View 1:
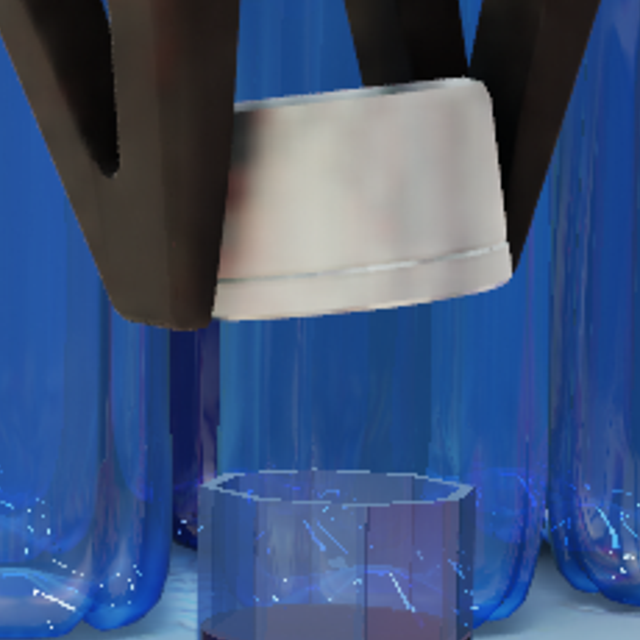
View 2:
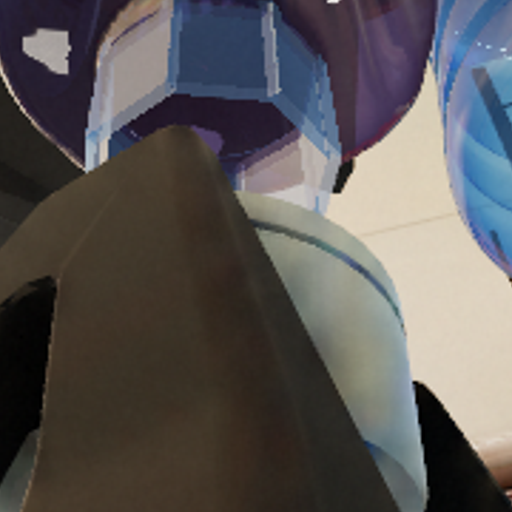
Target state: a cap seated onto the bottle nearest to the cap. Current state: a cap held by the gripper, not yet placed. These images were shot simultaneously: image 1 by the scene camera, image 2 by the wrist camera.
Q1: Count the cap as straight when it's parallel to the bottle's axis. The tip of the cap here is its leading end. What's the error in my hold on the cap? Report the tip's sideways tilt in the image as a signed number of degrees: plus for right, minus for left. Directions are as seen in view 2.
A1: 3°
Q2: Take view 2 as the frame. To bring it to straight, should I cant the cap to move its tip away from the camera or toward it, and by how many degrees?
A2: Tip toward the camera, 7°
